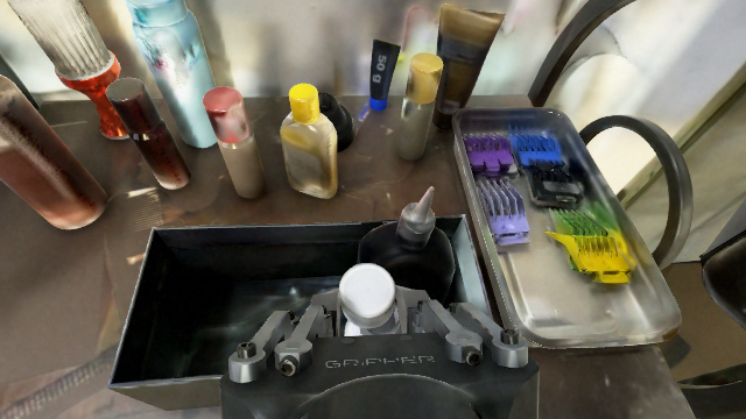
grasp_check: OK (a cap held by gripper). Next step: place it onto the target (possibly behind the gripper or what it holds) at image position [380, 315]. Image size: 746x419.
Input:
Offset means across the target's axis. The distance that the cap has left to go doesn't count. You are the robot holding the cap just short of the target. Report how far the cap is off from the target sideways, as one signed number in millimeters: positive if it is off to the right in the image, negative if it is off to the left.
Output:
-9.2 mm

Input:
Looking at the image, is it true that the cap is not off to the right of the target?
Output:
Yes

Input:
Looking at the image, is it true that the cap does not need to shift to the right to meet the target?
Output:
No
